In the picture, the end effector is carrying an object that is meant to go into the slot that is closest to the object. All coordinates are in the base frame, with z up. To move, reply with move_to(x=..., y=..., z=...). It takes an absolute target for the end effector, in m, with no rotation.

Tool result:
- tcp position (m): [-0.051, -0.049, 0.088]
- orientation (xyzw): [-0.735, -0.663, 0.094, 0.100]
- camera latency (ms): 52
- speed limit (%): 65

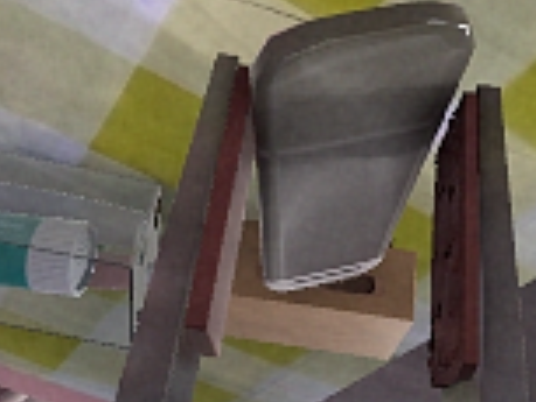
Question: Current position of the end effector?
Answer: [-0.051, -0.049, 0.088]
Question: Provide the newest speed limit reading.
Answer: 65%
